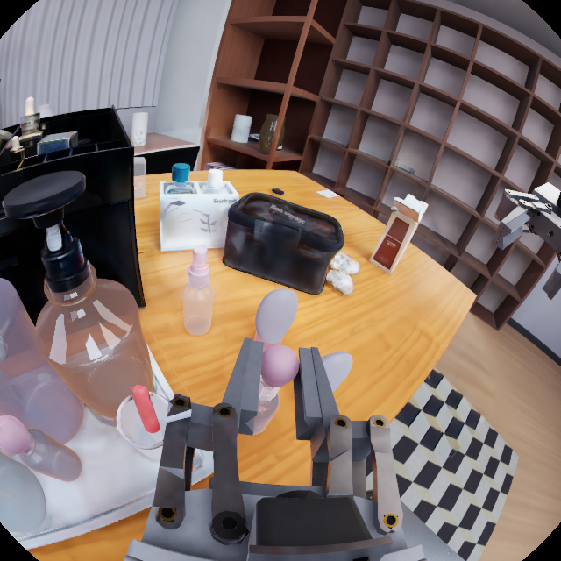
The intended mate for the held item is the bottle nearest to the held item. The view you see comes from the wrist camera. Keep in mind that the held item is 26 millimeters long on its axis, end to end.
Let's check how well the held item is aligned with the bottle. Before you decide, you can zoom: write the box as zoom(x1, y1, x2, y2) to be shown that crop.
zoom(220, 320, 320, 420)
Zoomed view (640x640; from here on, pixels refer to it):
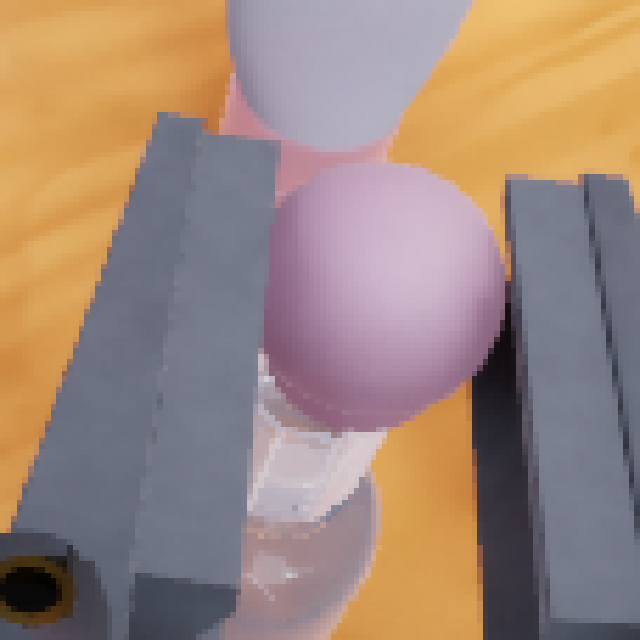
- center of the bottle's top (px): (316, 370)
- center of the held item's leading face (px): (356, 350)
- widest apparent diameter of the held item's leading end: 186 px
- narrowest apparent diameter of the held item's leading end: 158 px
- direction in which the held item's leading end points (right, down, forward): [-0.17, 0.75, 0.64]
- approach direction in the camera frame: [-0.23, 0.76, 0.61]
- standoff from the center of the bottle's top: 3.7 mm
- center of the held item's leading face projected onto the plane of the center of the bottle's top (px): (348, 367)
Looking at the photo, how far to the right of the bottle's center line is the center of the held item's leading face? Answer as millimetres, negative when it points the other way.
2.9
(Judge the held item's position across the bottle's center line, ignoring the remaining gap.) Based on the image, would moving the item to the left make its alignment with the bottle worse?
No
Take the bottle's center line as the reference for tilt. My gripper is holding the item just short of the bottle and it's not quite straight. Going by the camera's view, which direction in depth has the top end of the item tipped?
Toward the camera
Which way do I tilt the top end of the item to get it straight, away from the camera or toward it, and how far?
Away from the camera, 2 degrees
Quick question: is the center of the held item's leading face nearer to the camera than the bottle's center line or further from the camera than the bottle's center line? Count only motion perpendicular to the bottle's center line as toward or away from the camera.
further
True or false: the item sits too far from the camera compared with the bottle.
True
